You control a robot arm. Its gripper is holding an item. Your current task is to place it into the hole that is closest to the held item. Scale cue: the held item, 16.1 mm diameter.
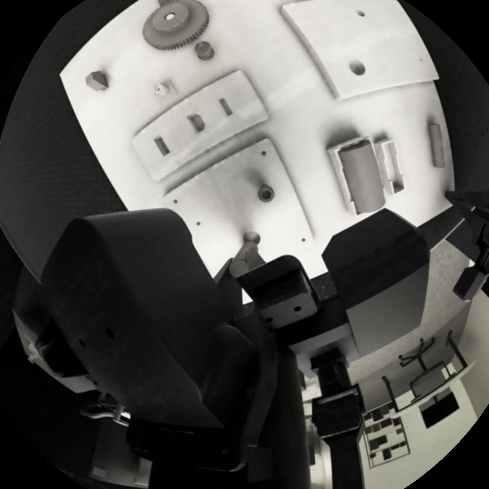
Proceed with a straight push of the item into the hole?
Not yet. Tilt the item's rear end 8° to the right and 12° further from the camera, pivoting on its leading end. Move the item 1.3 mm to the right and 7.6 mm nearer to the camera. Then push it straight in.

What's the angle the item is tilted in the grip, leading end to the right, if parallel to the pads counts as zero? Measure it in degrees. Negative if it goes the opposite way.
+1

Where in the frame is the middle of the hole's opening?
(251, 239)

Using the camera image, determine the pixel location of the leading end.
(250, 249)

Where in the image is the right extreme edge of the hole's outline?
(260, 239)

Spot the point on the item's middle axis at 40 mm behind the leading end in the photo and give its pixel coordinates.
(242, 264)

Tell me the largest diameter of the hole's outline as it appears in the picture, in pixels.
18 px

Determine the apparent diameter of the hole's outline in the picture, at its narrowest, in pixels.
16 px

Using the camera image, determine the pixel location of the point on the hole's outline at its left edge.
(242, 239)

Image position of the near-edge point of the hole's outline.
(251, 230)

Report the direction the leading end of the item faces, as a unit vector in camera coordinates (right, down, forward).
[0.18, -0.27, 0.95]

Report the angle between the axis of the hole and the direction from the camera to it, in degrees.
27°

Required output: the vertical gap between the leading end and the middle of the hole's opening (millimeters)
6.7 mm

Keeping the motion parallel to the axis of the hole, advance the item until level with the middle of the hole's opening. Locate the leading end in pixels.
(250, 246)

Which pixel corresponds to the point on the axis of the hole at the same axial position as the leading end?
(251, 242)
